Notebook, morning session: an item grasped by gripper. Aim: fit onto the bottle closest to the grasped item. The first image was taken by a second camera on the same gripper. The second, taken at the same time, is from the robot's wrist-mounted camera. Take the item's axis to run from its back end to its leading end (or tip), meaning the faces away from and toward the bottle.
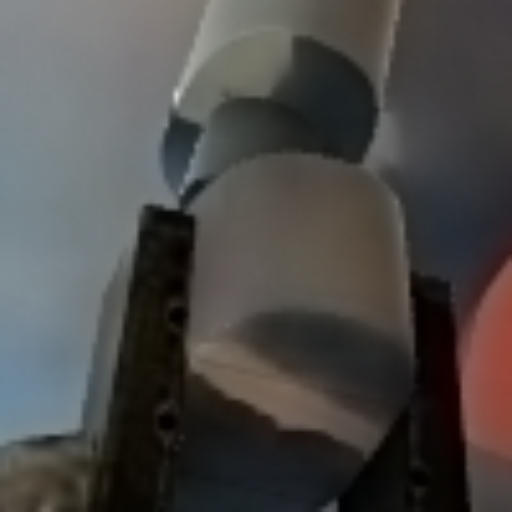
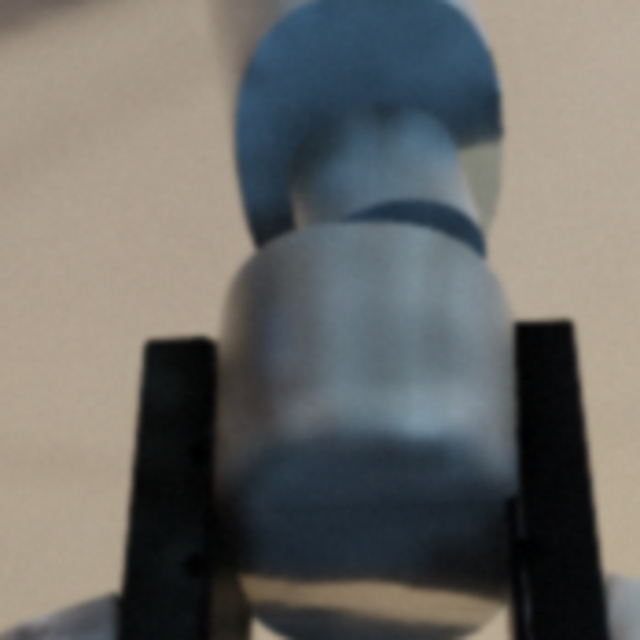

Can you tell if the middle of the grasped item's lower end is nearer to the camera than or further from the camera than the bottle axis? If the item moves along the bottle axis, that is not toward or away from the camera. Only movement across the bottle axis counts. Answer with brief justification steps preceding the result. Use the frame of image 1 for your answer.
Image 1: leading end at (268, 274), bottle at (241, 220)
Image 2: leading end at (372, 371), bottle at (398, 267)
Let g be the gap along the axis, d the offset away from image 1's camera, and s the offset to the right in image 1
s ≈ 5.2 mm
In image 1 it looks 5.2 mm out along the axis: 0.81 g + 0.59 d - 0.01 s = 5.2
In image 2 it looks 9.2 mm out along the axis: 0.73 g - 0.68 d + 0.03 s = 9.2
Solving: g = 9.1 mm, d = -3.6 mm
Answer: nearer
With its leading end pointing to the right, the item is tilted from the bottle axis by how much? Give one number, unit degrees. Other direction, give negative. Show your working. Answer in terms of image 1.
Leading end at (268, 274)
20 mm back along its center line: (265, 430)
If it were straight, that would be at (230, 428)
The difference has a component of 34.9 px to the right
At about 9.08 px/mm, that's 34.9 / 9.08 = 3.8 mm
Its back end leans asin(3.8 / 20) = 11° that way, so its leading end points to the left
Answer: -11
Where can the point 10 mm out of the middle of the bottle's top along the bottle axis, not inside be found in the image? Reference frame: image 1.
(223, 283)
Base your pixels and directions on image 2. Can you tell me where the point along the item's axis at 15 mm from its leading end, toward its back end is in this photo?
(373, 507)
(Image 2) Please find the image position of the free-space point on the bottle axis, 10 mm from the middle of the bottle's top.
(418, 341)
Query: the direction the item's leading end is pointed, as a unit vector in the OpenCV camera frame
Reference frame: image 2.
[-0.05, -0.85, 0.53]
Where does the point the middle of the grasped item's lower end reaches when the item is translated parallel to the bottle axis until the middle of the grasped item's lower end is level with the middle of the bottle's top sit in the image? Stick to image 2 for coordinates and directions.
(356, 304)
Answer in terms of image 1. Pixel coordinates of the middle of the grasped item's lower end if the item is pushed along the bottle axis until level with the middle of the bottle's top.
(283, 215)
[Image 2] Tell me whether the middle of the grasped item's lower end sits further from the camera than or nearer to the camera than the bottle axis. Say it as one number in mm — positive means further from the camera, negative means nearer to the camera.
3.8
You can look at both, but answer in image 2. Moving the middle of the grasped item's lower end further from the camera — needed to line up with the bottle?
no
